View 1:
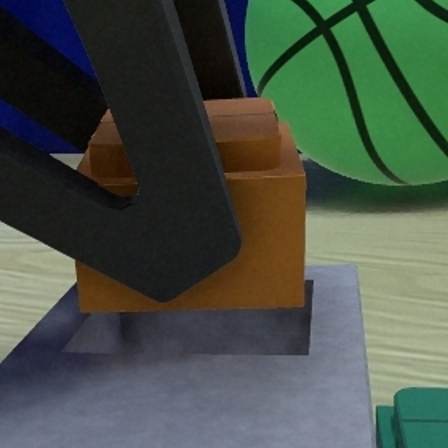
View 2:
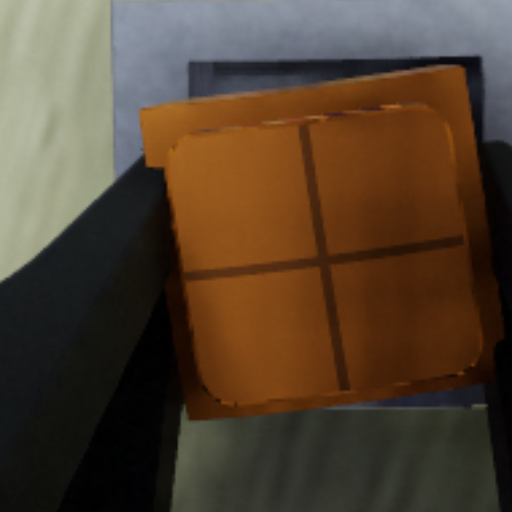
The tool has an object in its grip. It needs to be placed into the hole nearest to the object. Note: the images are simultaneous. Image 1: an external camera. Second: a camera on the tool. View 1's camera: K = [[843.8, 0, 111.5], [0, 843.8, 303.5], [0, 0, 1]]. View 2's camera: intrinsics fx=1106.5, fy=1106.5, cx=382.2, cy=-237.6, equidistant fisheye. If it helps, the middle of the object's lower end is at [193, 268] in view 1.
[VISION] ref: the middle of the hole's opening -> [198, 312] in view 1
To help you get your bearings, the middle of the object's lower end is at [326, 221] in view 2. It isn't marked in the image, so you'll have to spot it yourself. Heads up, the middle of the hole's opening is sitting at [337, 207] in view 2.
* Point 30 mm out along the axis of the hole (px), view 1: [188, 124]
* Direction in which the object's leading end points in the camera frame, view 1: [0.08, 0.91, 0.41]
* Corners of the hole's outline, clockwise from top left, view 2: [187, 60], [482, 55], [490, 345], [197, 344]
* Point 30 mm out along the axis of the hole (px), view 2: [302, 259]
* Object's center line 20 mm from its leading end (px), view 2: [324, 253]
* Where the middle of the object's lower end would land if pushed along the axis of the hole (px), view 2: [334, 211]
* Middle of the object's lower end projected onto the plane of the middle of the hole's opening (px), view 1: [195, 312]
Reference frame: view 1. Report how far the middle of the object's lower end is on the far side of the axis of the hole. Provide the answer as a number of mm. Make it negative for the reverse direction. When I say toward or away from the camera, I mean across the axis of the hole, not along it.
0
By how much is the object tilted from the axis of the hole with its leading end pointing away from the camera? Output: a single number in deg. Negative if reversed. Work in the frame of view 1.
6
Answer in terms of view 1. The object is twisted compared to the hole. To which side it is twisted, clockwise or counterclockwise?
Counterclockwise
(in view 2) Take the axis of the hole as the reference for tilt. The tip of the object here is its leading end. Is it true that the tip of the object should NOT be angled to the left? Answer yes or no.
yes
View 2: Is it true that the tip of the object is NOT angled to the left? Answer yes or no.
no
